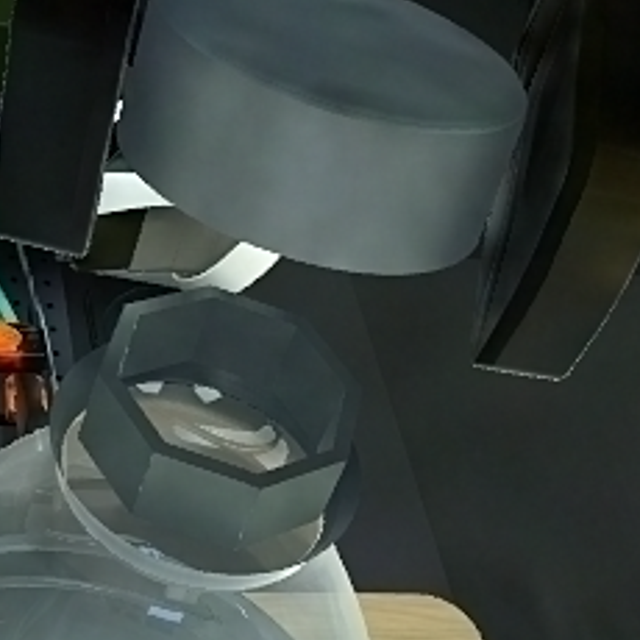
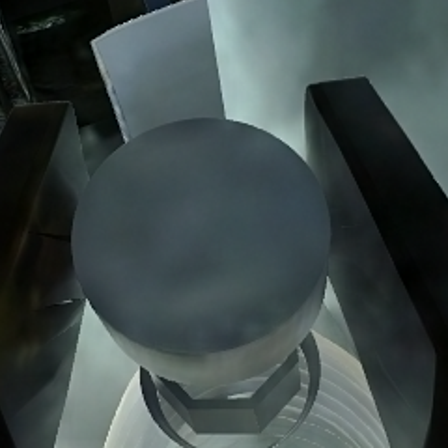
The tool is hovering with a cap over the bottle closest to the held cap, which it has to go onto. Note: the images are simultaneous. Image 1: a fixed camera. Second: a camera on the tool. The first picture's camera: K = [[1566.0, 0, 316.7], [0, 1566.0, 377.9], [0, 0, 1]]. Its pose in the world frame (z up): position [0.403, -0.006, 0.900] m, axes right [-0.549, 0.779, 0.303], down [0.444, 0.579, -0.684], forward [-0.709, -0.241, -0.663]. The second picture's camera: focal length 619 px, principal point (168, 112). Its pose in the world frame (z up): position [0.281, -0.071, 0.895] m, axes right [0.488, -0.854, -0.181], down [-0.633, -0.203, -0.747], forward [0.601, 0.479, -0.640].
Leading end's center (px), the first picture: (300, 177)
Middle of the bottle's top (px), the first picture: (235, 380)
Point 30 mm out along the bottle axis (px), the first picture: (352, 80)
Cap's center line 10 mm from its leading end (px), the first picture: (340, 52)
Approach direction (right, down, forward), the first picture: [-0.30, 0.68, 0.66]
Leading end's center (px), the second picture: (207, 263)
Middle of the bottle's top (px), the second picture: (220, 334)
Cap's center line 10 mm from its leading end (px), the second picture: (197, 224)
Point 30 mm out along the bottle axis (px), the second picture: (186, 194)
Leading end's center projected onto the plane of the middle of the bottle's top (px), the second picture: (226, 346)
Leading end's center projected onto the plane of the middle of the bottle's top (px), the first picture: (229, 362)
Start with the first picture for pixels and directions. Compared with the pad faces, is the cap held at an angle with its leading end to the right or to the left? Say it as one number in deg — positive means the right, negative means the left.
-2
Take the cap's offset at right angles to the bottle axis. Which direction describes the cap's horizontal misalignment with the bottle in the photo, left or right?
Left
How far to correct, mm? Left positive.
-1 mm
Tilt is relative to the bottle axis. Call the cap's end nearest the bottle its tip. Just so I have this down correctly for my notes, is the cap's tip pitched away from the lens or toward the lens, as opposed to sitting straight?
Toward
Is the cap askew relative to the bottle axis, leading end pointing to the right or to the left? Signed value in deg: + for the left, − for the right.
-3
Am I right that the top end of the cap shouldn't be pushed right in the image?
No
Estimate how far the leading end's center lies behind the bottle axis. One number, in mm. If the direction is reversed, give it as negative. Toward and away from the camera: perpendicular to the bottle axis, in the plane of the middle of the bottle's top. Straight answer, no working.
2
